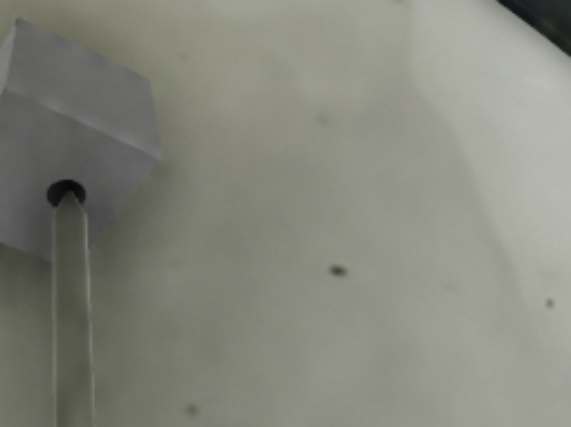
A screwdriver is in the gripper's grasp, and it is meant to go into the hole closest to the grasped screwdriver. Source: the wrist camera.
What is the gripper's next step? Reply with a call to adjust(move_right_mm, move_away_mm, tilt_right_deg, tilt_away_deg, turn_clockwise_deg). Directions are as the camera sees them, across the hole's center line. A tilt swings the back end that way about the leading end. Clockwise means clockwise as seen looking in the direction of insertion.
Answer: adjust(-0.4, 1.9, -1, -4, 0)
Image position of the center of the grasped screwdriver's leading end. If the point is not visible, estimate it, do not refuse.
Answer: (69, 192)
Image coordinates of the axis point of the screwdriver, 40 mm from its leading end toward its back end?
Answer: (74, 412)
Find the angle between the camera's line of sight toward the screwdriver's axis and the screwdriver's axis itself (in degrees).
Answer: 42°
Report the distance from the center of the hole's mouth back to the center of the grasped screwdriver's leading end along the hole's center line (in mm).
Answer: 1.8 mm
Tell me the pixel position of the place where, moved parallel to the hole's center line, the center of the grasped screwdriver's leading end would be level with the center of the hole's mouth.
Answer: (69, 186)
